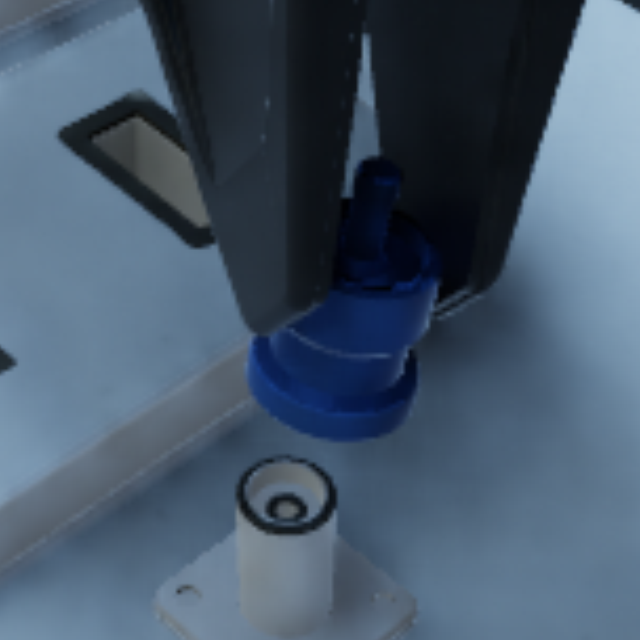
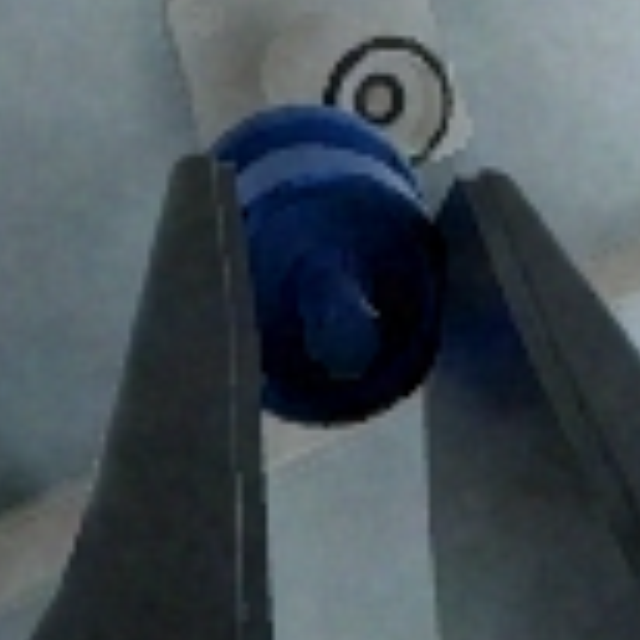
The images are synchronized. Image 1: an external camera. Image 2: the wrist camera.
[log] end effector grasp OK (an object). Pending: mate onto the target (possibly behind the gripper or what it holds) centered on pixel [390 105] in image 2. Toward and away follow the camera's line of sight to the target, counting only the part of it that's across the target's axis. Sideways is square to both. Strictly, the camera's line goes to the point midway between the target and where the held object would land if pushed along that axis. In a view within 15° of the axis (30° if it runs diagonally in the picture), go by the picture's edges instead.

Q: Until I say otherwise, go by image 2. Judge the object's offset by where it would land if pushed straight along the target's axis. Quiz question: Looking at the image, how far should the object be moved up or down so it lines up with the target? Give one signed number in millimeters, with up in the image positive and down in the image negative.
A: +9 mm

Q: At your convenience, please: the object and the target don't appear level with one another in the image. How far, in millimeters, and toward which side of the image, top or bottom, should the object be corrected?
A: Toward the top, 9 mm

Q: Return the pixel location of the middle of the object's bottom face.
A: (300, 226)

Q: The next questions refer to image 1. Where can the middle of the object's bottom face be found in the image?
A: (330, 387)

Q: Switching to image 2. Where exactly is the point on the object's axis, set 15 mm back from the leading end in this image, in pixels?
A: (330, 301)

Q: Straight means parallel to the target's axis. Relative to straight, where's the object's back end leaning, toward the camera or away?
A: It's leaning toward the camera.

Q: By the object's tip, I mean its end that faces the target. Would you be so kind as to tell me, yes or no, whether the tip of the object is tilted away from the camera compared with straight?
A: Yes

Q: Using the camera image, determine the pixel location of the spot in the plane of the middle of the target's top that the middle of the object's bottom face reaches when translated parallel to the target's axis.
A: (283, 213)

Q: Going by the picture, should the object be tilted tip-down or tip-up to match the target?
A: tip-down

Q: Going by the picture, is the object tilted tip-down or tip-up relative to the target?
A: tip-up

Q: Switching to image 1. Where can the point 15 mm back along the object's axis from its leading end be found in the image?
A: (362, 243)

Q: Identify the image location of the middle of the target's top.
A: (286, 492)

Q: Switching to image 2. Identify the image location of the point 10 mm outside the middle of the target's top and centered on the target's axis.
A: (444, 131)

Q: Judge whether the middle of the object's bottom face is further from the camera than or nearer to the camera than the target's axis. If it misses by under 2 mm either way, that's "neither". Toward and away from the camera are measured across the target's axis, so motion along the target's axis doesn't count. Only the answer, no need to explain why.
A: nearer

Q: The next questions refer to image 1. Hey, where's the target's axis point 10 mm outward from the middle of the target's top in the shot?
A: (288, 410)

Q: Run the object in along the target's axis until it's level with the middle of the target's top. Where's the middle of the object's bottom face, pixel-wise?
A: (328, 417)

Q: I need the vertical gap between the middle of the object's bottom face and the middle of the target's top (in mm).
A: 4

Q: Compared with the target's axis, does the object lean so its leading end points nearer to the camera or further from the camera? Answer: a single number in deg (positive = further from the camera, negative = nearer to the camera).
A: -7

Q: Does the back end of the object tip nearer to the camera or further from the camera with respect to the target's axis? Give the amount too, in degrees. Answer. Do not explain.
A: 7° further
